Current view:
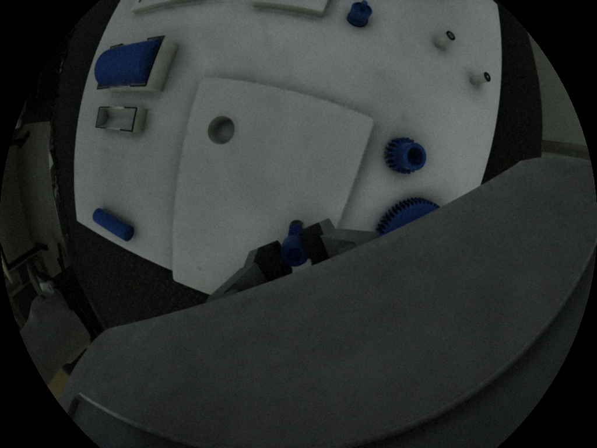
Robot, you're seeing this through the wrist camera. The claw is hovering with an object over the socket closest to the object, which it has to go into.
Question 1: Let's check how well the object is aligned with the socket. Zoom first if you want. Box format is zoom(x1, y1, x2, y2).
zoom(250, 190, 350, 290)
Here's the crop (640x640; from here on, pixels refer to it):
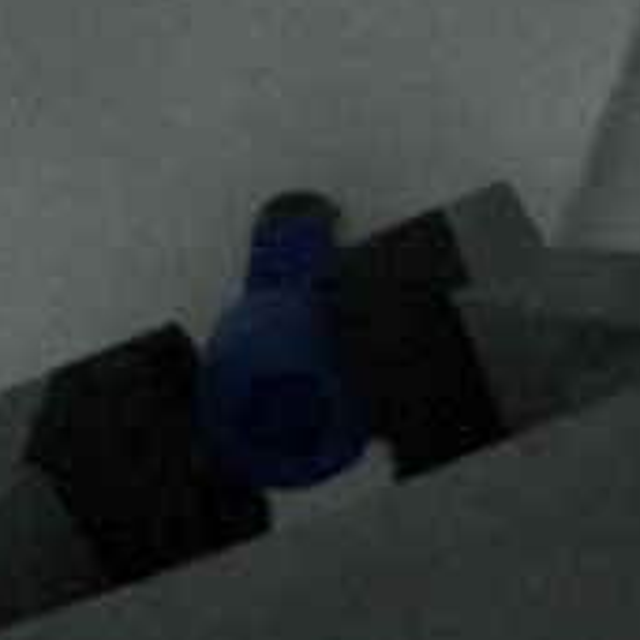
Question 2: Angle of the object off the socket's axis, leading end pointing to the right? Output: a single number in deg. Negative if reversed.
0
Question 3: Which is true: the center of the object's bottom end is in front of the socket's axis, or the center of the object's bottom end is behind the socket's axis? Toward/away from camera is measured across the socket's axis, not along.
in front
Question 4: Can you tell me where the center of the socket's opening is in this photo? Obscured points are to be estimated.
(301,237)
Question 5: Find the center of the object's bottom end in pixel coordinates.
(295,255)
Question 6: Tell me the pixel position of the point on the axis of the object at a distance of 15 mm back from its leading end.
(290,331)
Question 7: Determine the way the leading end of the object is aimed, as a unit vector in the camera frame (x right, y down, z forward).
[0.02, -0.36, 0.93]
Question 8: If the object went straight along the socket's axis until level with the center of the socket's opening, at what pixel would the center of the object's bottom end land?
(298,228)
